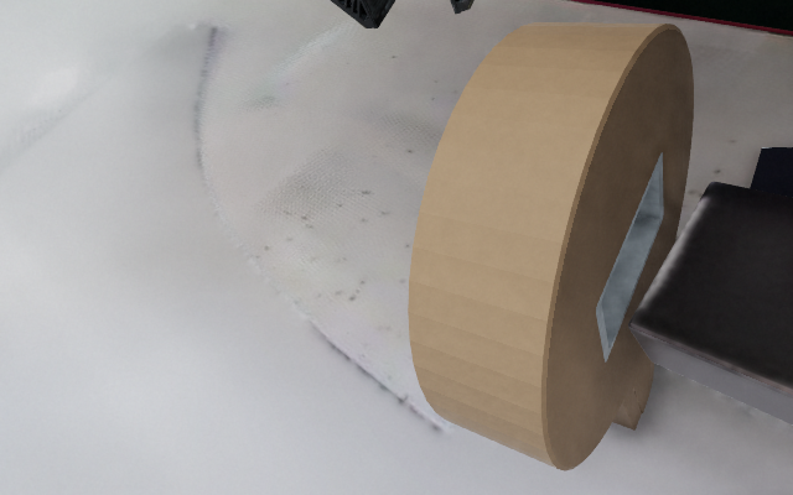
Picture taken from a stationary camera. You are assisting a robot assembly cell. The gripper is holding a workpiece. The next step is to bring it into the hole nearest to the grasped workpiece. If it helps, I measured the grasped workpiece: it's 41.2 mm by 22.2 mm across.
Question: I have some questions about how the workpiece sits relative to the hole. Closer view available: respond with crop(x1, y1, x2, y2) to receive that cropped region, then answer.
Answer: crop(413, 90, 793, 470)
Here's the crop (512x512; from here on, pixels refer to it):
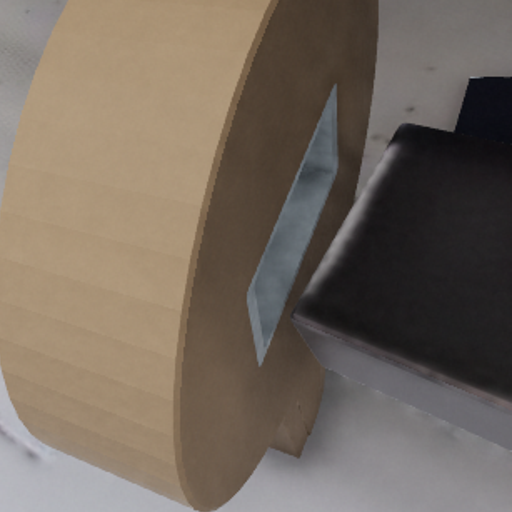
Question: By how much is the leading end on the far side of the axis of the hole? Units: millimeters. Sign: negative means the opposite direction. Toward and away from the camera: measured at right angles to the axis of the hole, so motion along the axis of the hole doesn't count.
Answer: -0.8
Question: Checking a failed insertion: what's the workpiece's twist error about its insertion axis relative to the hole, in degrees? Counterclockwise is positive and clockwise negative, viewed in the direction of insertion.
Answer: 10°
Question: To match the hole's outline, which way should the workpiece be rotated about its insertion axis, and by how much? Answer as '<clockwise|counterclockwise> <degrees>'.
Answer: clockwise 10
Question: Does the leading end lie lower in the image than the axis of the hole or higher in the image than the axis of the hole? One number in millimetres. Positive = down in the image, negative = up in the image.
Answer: +1.4
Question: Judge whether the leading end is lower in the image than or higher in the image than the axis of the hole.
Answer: lower
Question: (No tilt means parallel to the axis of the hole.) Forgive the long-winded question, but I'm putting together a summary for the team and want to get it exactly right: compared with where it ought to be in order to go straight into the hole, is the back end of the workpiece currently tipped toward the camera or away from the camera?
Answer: Toward
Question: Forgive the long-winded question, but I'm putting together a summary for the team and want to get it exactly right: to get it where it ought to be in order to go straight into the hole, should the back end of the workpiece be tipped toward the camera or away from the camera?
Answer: Away
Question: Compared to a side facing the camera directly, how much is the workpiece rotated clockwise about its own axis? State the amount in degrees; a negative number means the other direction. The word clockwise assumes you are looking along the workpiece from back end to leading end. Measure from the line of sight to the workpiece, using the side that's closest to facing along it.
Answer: +22
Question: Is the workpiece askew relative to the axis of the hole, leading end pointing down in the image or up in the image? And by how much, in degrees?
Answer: up, 6 degrees
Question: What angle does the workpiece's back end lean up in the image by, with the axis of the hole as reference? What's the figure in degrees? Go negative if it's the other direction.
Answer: -6
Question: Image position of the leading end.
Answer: (357, 245)
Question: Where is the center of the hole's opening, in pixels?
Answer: (297, 224)
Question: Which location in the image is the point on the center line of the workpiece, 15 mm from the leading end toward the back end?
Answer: (446, 274)
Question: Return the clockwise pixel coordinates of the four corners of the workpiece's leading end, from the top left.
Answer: (400, 118), (420, 183), (317, 365), (285, 317)
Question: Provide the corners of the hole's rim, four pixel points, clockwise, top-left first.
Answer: (331, 99), (333, 177), (264, 350), (253, 284)
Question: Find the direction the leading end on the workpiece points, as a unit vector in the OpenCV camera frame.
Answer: [-0.64, -0.29, 0.71]
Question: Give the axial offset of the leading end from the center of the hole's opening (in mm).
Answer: 11.0 mm
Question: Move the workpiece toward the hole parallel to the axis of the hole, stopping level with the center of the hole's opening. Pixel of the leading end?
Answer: (295, 231)
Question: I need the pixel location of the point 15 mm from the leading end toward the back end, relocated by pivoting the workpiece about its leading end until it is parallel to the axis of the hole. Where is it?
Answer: (452, 266)
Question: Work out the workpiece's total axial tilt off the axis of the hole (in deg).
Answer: 14 degrees
